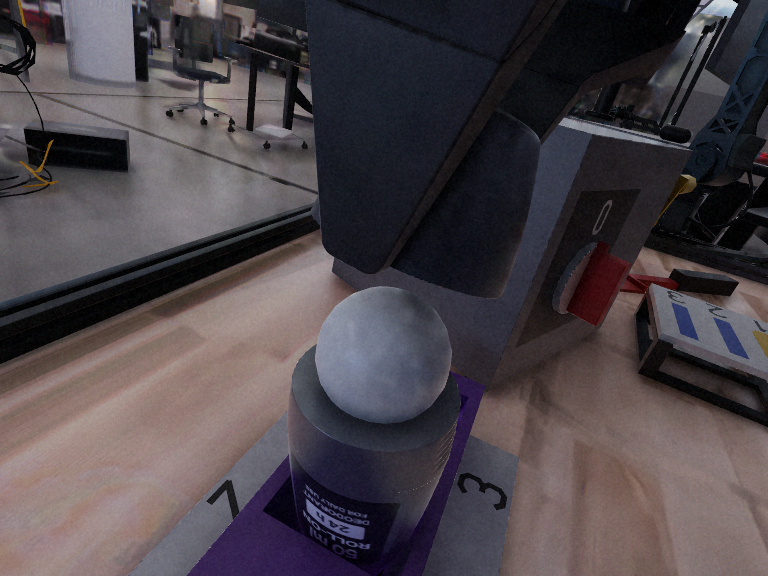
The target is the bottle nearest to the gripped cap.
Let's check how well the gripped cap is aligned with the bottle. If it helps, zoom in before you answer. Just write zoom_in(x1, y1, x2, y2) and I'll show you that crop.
zoom_in(210, 110, 560, 460)
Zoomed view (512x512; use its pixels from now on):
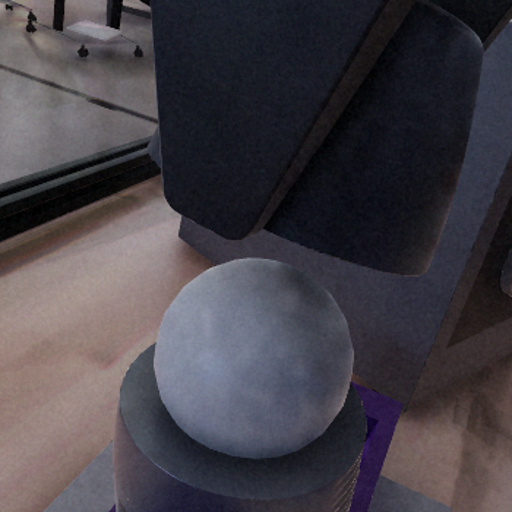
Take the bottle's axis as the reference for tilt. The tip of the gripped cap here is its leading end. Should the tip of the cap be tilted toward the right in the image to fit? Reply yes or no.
yes
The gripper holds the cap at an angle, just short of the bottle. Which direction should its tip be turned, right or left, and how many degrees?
Right, 10 degrees
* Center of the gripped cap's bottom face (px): [288, 204]
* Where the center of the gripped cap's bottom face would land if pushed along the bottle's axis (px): [271, 271]
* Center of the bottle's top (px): [274, 273]
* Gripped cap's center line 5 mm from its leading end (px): [302, 174]
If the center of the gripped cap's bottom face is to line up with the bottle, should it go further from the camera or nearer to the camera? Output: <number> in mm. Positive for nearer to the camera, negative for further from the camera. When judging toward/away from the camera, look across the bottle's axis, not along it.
0.3
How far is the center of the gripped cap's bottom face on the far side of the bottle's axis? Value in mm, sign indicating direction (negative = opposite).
0.3
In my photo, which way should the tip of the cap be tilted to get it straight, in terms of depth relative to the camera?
Away from the camera
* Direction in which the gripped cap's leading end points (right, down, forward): [-0.39, 0.88, 0.27]
